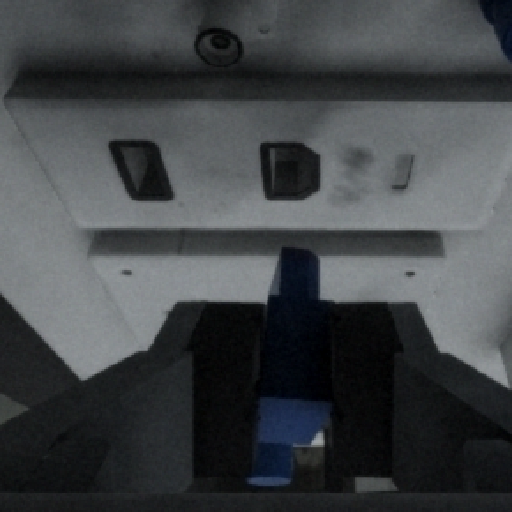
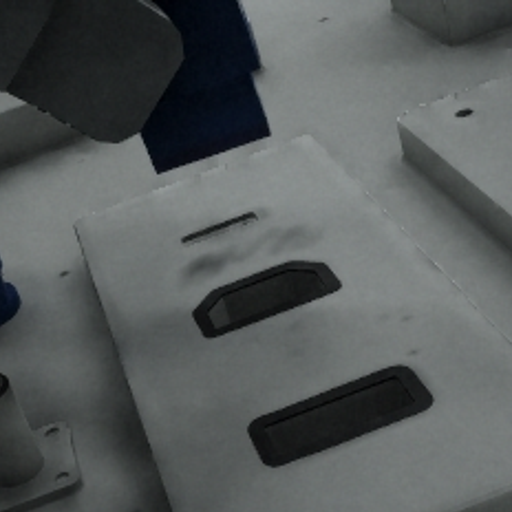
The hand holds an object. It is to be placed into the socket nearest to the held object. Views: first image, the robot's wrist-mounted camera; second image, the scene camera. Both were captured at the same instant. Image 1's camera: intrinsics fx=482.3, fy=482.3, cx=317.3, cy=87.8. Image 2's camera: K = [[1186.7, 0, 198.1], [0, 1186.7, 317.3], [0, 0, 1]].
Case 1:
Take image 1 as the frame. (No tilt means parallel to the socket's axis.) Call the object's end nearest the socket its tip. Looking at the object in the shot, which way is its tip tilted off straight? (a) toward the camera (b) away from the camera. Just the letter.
b
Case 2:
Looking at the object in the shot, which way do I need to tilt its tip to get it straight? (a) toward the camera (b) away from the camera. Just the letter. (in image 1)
a
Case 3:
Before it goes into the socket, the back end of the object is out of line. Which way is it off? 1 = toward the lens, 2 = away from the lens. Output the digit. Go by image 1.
1
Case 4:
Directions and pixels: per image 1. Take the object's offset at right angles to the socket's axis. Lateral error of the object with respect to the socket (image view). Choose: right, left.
Right
